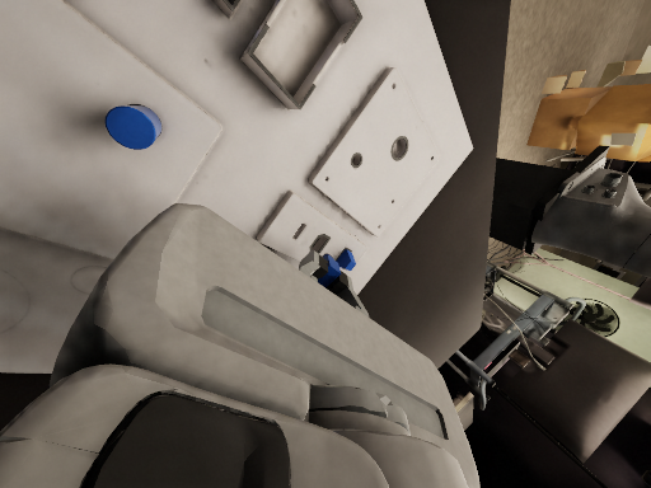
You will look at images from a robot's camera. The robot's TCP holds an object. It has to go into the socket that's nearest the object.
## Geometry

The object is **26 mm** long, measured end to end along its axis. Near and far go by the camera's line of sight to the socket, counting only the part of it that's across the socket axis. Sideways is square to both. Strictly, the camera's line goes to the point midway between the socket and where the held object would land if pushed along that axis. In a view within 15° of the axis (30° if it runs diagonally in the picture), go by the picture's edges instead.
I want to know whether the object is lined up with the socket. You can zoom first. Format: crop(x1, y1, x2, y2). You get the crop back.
crop(260, 200, 390, 330)
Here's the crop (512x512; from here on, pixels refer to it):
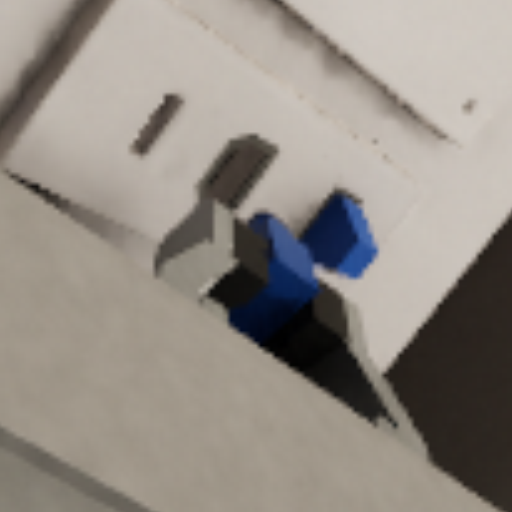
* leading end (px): (249, 240)
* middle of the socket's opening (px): (233, 175)
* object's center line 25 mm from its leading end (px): (260, 306)
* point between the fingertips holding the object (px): (259, 267)
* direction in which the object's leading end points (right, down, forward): [-0.09, -0.45, 0.89]
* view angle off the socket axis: 40 deg
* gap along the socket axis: 26.3 mm
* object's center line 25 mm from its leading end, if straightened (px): (308, 304)
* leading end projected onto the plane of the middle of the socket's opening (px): (199, 184)
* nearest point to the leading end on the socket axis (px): (286, 228)

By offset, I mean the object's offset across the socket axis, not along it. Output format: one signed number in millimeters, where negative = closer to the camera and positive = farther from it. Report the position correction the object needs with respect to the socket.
5.4

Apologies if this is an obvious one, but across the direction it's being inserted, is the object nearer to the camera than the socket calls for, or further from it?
nearer

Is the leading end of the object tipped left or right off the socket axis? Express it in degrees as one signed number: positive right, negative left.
16

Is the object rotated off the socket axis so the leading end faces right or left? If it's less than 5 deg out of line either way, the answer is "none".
right

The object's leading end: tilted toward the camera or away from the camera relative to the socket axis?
away

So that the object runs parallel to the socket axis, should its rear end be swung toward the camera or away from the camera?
away
